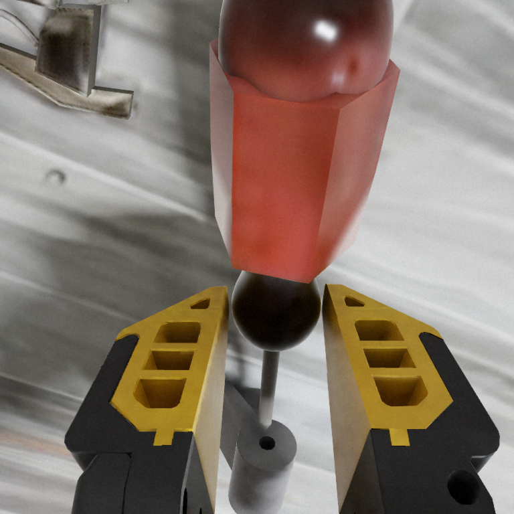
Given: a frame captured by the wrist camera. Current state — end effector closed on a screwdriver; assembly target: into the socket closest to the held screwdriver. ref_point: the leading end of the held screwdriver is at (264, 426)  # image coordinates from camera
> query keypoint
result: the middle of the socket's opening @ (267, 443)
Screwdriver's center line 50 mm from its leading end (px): (270, 375)
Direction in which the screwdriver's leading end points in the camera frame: [-0.04, 0.66, 0.75]
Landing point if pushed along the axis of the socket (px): (263, 430)

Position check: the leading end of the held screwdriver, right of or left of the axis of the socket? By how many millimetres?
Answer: Left, 3 mm

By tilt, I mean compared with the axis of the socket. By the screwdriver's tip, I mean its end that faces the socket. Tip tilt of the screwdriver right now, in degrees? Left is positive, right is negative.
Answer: -2°

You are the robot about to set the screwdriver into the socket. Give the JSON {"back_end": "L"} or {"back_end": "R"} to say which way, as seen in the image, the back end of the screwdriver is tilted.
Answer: {"back_end": "L"}

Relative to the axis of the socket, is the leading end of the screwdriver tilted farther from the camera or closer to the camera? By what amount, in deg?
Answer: Farther, 16°

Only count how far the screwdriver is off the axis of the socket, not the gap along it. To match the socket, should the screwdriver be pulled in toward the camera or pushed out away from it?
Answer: Pulled in

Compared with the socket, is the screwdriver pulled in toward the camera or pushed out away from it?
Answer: Pushed out
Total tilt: 16°
